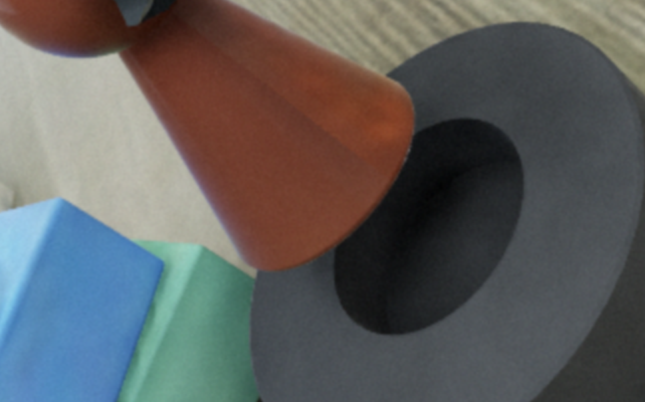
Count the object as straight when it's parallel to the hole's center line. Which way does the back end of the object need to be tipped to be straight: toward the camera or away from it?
The back end needs to be tipped toward the camera.
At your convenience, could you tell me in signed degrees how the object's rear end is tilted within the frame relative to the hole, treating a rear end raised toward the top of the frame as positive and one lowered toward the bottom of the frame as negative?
+5°
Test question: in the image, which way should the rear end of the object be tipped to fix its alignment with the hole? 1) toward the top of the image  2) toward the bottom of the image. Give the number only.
2
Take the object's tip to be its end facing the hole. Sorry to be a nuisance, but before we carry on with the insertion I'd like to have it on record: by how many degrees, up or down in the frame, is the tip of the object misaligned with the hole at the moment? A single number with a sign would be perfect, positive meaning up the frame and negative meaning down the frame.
-5°
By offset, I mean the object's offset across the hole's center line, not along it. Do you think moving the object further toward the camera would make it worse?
No
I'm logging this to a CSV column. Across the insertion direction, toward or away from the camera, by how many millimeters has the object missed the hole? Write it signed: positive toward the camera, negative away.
-3
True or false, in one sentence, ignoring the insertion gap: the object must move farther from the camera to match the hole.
False, it must not move farther from the camera.
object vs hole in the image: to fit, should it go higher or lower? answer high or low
high
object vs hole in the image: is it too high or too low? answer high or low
low
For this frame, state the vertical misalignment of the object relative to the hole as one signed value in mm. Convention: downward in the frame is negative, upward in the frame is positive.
-4 mm
